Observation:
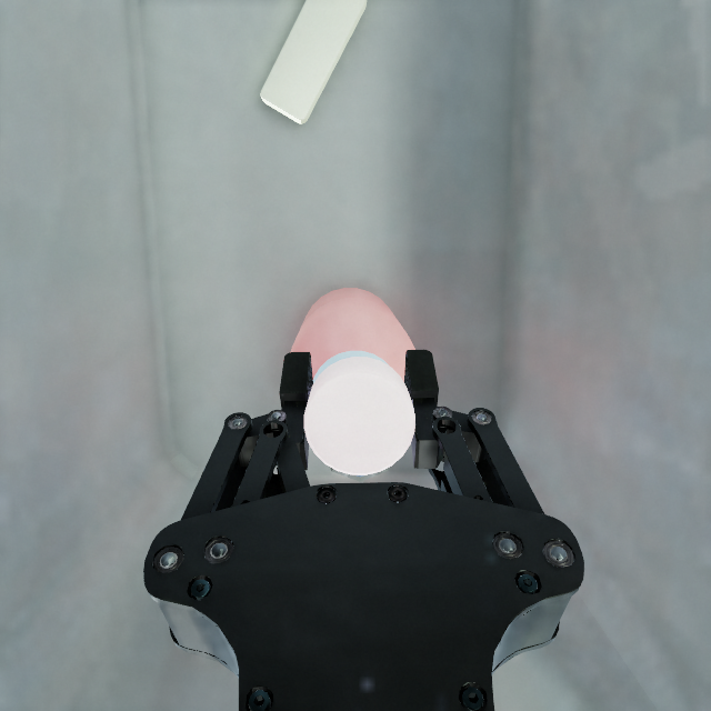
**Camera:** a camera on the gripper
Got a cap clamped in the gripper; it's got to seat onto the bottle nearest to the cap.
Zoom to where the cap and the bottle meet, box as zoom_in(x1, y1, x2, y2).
zoom_in(190, 260, 480, 550)
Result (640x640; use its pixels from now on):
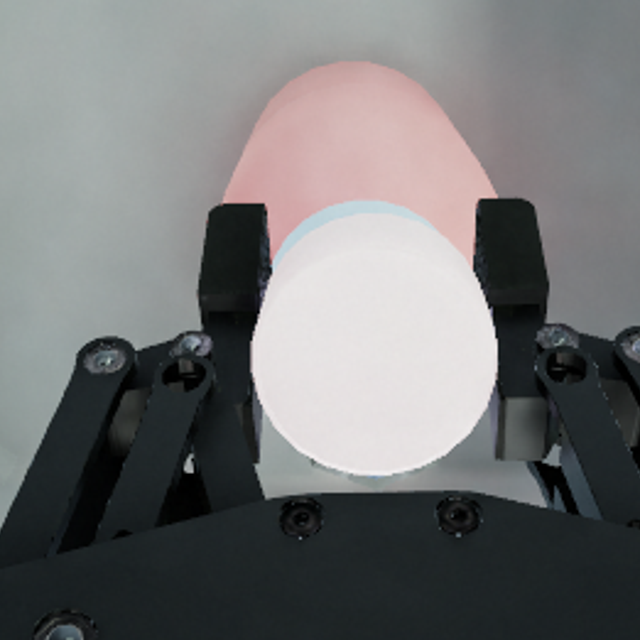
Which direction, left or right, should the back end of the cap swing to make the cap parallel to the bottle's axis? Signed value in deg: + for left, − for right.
-1
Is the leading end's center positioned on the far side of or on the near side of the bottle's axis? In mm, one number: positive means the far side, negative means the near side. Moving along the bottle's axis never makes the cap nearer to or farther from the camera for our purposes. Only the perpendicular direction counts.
-12.9
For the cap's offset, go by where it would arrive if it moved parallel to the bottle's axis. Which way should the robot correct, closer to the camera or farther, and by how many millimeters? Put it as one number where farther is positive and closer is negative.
+12.9 mm
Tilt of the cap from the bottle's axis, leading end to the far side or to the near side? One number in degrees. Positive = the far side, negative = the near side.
0
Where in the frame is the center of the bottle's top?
[375, 406]
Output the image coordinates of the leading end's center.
[373, 323]
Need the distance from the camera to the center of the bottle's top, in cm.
17.2 cm
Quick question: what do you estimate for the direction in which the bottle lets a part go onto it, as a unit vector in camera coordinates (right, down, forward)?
[-0.03, -0.20, 0.98]
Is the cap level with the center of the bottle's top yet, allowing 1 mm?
No
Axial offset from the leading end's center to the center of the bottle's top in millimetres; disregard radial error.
3.3 mm
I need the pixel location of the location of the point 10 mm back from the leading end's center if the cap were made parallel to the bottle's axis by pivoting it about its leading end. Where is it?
[376, 345]
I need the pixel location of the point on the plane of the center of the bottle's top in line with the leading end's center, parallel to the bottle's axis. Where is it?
[372, 316]
